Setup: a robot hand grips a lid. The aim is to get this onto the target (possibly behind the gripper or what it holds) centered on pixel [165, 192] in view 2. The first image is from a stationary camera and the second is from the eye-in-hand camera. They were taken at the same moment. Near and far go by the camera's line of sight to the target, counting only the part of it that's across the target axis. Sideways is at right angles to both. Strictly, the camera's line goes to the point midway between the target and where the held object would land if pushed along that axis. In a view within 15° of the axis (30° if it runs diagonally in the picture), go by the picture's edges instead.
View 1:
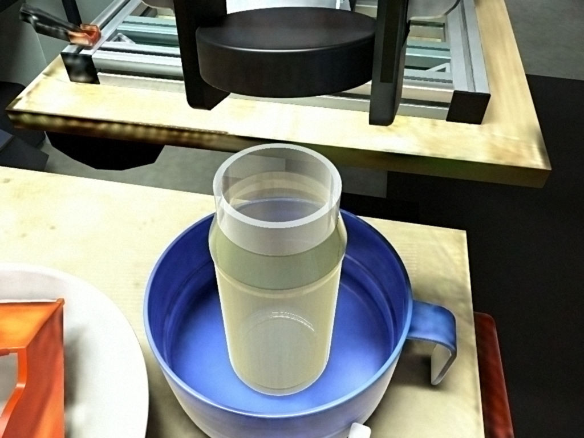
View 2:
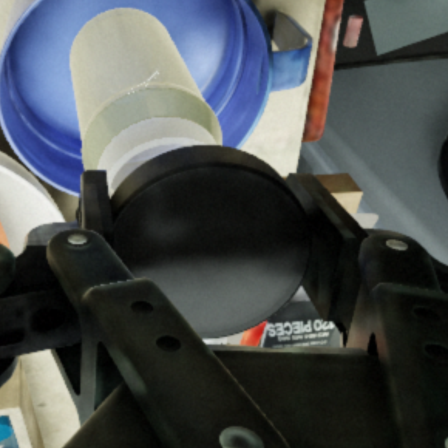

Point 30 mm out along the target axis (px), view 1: [276, 97]
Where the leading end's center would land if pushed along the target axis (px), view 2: [171, 162]
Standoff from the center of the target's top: 33 mm
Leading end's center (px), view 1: [289, 67]
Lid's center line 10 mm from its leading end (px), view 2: [205, 255]
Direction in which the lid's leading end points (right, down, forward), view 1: [0.02, 0.83, 0.56]
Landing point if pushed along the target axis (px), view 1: [288, 160]
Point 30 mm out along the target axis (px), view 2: [188, 258]
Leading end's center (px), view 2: [198, 234]
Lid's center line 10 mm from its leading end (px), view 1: [288, 29]

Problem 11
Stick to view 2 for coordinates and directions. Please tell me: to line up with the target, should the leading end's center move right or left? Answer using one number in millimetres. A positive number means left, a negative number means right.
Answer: 5

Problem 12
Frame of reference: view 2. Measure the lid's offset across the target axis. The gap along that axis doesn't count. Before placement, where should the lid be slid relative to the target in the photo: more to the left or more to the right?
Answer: It should be slid more to the left.
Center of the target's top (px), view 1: [277, 181]

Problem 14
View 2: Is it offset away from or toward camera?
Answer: Toward

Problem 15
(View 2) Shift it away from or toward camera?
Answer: Away

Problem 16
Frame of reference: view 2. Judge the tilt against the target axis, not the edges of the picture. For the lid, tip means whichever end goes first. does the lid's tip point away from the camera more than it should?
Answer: yes

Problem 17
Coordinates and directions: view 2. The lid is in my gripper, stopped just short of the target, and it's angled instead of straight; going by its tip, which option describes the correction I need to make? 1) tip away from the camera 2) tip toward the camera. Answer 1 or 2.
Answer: 2

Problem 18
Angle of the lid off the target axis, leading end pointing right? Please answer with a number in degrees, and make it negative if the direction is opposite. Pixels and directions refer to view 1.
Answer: 1.9

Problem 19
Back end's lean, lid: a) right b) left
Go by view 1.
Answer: b

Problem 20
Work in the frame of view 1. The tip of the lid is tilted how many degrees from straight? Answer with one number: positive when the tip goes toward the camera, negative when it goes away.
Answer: +11.2°
